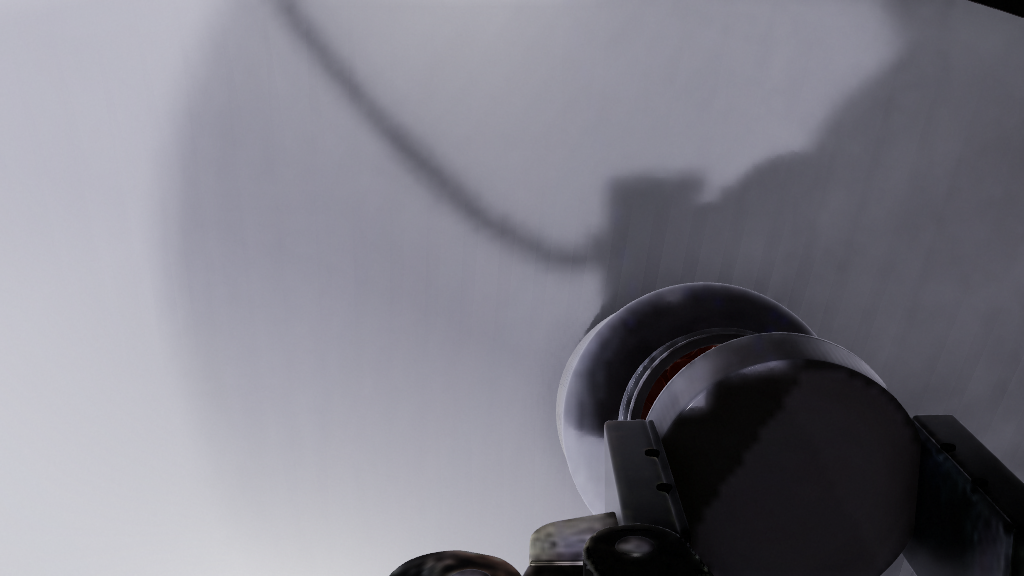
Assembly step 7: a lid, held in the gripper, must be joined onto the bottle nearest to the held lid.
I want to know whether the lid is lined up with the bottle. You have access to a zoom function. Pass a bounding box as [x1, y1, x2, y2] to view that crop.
[490, 86, 980, 576]
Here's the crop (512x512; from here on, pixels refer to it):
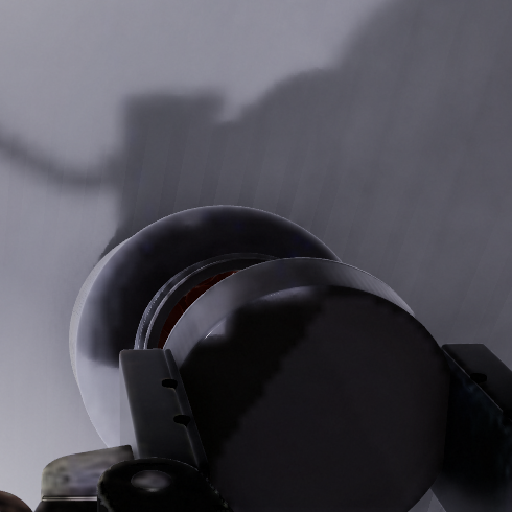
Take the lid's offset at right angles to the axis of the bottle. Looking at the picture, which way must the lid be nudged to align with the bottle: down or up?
Up
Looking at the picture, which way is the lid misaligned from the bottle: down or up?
Down
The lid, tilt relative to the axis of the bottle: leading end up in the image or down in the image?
up
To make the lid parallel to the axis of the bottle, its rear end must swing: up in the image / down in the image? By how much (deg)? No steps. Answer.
up, 20°
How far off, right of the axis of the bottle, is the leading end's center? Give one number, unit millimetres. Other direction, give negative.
1.5
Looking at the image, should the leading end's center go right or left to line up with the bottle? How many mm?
left, 1.5 mm
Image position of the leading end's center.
(292, 388)
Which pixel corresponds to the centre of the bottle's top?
(250, 363)
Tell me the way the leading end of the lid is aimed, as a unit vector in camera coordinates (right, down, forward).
[-0.01, -0.28, 0.96]
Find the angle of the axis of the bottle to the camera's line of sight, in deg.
11°
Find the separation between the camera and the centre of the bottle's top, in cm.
19.9 cm
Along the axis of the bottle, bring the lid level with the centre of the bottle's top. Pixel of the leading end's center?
(259, 375)
